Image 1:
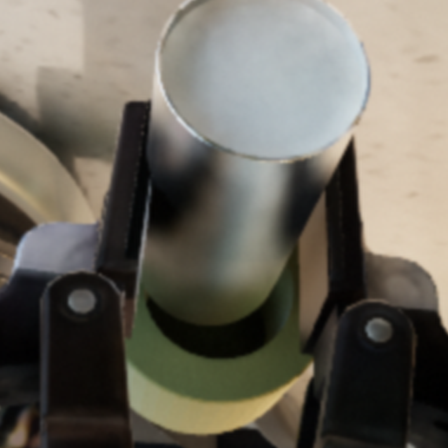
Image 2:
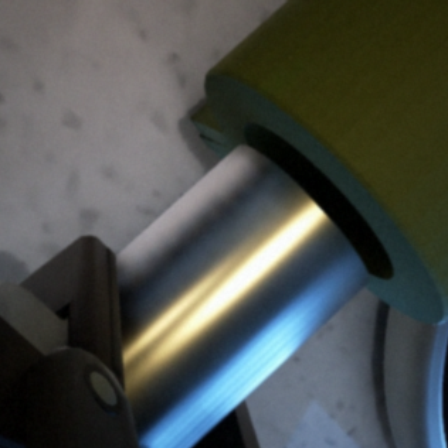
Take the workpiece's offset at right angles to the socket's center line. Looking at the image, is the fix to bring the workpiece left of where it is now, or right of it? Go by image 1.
The fix is to bring it right.
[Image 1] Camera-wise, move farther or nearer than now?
Nearer
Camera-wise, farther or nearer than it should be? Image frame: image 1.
Farther
